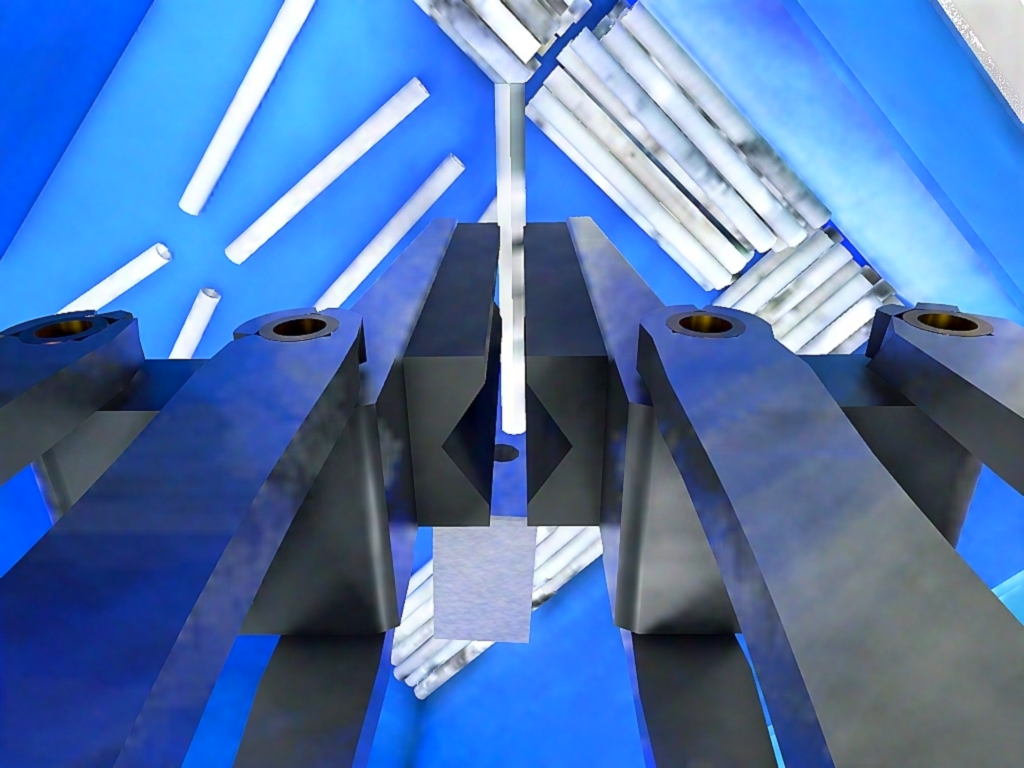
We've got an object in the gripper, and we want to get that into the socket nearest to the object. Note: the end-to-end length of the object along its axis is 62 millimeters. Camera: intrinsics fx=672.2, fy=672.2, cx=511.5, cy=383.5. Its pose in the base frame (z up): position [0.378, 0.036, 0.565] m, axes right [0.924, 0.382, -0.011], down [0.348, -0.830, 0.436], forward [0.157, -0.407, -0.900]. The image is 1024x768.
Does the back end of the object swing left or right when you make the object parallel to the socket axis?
Right
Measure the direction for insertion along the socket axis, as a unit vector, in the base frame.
[0.34, -0.94, 0.00]
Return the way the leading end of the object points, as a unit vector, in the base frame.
[0.40, -0.92, 0.01]
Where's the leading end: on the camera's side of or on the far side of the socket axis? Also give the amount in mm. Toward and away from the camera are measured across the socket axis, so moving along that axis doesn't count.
Camera's side, 2.3 mm
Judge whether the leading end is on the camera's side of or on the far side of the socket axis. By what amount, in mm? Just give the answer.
Camera's side, 2.3 mm
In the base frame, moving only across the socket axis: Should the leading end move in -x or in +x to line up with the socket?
-x
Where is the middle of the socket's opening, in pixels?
(501, 452)
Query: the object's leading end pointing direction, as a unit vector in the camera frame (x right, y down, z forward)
[0.02, 0.90, 0.43]
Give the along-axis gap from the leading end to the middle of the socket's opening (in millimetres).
7.3 mm
